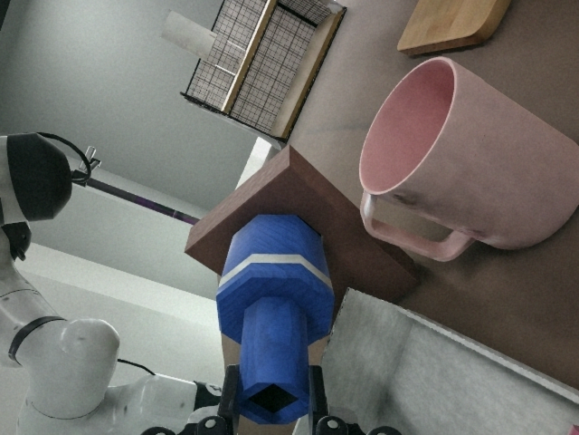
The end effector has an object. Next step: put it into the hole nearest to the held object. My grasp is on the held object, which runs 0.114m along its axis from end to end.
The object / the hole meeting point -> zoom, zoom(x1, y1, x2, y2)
zoom(140, 90, 460, 410)
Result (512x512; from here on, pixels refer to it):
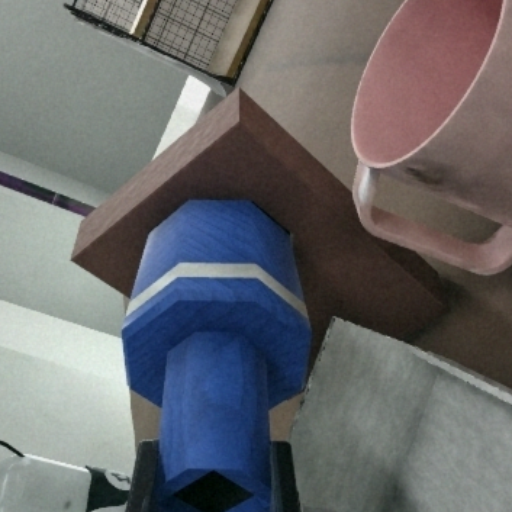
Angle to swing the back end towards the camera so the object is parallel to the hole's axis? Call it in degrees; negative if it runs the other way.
-5
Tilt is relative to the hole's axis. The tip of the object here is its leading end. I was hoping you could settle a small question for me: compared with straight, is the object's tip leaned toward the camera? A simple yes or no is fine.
No
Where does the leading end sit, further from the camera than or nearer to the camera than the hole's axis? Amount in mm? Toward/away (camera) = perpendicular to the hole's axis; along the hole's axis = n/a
Nearer, 3.3 mm
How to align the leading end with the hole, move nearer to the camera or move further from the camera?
Further
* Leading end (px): (219, 256)
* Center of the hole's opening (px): (220, 256)
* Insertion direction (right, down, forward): [-0.01, -0.63, 0.78]
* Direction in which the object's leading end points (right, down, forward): [-0.01, -0.56, 0.83]
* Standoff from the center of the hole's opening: 3.4 mm
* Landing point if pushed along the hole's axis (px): (219, 251)
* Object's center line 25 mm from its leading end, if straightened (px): (217, 299)
